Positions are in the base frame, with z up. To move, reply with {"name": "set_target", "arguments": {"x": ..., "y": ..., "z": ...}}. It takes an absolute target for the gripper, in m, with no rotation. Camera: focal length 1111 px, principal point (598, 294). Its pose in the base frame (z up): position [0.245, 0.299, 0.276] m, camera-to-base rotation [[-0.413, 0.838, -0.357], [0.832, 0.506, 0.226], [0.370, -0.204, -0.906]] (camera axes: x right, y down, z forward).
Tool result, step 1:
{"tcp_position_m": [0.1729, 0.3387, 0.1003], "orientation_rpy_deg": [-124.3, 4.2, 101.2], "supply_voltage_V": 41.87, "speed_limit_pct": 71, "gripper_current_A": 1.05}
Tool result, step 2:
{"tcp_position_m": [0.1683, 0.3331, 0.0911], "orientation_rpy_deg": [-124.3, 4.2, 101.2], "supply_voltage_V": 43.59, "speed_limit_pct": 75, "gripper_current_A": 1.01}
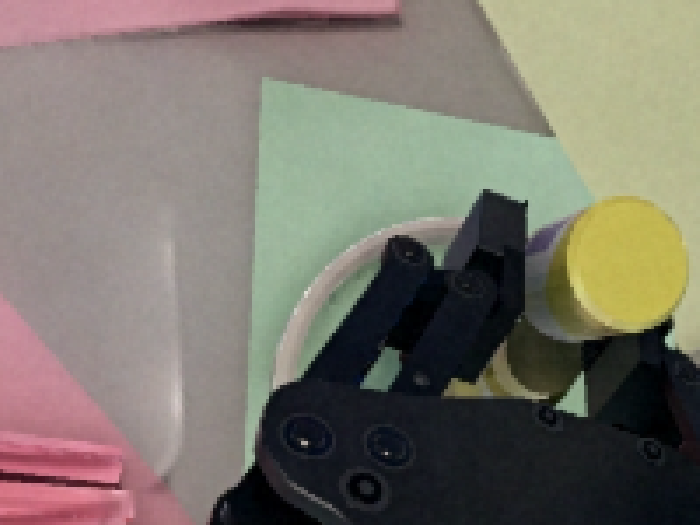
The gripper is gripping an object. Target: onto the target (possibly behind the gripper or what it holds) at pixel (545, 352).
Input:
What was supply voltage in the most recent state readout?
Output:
43.59 V
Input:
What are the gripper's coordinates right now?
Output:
[0.1683, 0.3331, 0.0911]
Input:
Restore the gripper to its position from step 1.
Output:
{"name": "set_target", "arguments": {"x": 0.1729, "y": 0.3387, "z": 0.1003}}
